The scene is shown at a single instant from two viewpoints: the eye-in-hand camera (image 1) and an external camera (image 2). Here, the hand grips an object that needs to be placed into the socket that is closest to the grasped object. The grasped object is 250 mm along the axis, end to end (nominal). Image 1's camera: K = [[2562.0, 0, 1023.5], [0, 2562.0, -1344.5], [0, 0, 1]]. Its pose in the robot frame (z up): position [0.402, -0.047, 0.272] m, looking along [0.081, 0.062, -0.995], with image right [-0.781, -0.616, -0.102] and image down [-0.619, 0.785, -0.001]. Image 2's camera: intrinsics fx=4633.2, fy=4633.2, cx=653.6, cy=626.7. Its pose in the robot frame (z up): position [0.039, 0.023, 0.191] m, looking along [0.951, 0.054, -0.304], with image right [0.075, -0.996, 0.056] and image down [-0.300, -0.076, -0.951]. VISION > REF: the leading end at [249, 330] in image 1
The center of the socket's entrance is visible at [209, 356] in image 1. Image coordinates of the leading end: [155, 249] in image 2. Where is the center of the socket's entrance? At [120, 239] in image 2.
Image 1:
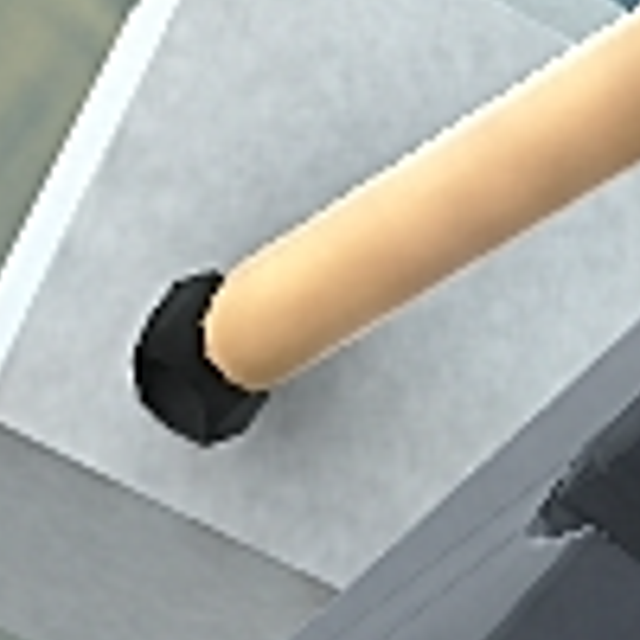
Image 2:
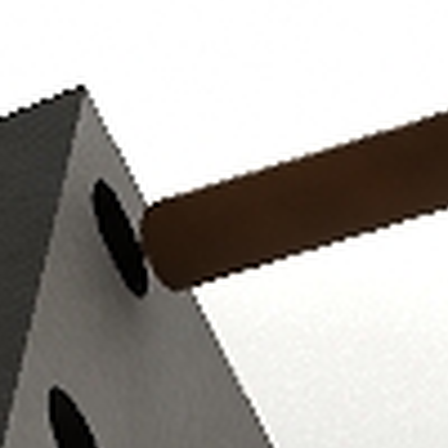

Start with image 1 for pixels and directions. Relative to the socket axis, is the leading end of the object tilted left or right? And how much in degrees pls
Left, 10°

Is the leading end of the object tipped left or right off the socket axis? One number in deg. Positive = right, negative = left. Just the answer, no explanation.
-10

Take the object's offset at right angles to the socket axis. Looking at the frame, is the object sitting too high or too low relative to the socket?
Too high

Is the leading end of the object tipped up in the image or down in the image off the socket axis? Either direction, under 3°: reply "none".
none

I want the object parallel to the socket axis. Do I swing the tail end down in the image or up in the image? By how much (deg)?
Up, 1°

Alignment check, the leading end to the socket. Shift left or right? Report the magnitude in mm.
Left, 1.6 mm

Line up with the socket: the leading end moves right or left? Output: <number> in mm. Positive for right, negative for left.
-1.6
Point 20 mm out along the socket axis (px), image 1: [323, 233]
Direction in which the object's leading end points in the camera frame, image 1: [-0.65, 0.61, 0.45]
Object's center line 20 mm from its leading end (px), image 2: [386, 178]
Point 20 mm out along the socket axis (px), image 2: [354, 147]
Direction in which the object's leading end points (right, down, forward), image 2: [-0.92, 0.25, 0.32]
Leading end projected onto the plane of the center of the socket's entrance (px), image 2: [126, 261]
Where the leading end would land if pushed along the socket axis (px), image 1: [236, 345]

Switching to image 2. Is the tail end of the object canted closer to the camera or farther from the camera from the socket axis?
Closer
